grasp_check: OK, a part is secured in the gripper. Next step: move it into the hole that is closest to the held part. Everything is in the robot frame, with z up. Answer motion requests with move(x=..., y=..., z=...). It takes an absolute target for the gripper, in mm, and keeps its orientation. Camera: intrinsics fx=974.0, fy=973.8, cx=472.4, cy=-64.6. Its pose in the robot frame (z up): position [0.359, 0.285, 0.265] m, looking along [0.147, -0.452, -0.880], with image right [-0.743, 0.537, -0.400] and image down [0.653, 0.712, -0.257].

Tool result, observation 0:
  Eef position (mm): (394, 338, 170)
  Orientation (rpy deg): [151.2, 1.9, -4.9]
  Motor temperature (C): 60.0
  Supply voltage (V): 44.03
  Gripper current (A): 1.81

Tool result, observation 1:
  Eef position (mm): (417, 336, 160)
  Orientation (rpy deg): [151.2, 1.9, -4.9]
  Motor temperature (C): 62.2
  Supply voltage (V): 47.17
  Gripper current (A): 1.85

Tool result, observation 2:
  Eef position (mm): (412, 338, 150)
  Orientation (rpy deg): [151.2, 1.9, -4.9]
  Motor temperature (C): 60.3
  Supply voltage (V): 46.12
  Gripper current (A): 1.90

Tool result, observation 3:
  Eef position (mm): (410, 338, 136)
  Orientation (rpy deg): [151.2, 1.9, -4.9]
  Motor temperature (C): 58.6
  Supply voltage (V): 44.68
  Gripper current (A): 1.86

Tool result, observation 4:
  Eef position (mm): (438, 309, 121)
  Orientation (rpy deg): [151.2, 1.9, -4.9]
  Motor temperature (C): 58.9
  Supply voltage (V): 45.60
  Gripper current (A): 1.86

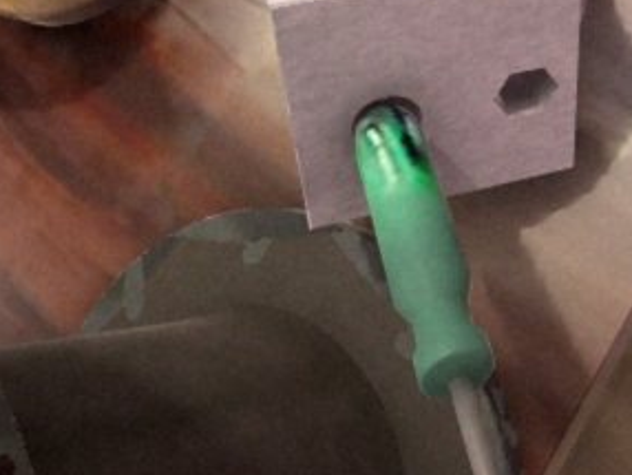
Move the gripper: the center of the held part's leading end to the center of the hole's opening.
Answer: move(x=439, y=308, z=117)
